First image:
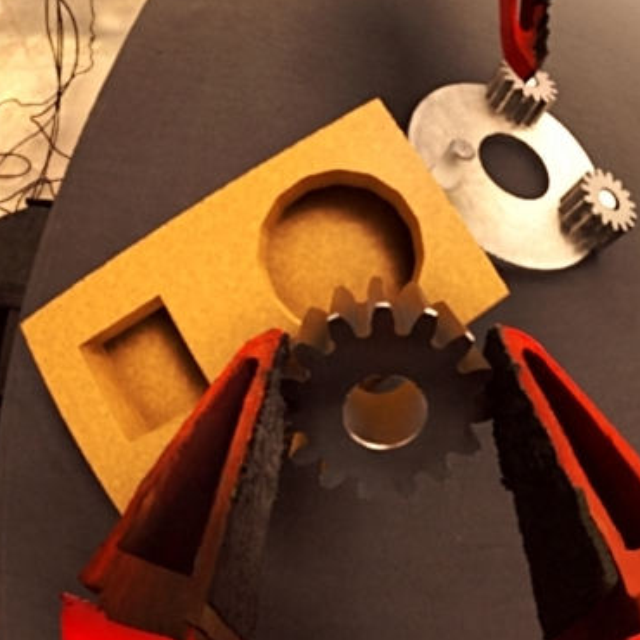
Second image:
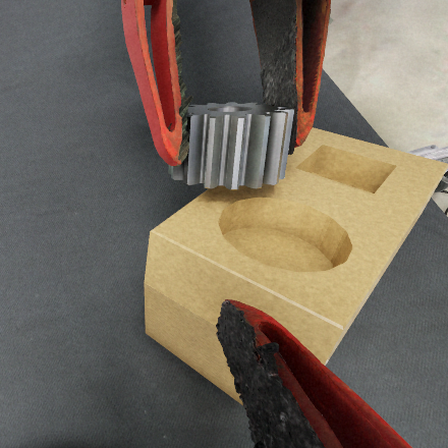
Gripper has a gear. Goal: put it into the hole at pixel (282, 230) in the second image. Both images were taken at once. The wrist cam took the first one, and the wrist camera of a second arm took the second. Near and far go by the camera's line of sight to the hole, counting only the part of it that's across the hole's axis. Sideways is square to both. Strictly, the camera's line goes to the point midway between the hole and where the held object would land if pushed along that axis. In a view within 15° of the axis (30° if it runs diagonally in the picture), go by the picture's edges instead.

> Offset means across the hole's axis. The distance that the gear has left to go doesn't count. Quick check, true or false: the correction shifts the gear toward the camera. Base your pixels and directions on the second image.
True
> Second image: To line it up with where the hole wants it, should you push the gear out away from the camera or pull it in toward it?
Pull in
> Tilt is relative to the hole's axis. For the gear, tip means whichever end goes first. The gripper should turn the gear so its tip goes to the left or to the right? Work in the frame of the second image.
So the tip goes to the left.
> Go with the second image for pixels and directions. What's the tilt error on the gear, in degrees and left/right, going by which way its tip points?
8.0° right
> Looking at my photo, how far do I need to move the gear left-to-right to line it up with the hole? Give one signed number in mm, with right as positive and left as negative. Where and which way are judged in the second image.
+24.7 mm
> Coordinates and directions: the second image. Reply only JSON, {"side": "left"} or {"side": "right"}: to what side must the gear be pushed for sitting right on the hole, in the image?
{"side": "right"}
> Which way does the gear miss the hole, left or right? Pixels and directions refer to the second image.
left
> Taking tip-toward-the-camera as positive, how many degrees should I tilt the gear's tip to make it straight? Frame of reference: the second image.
-13.0 degrees
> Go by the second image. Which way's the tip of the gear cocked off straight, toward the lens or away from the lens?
Toward
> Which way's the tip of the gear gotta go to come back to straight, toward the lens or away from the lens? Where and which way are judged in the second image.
Away
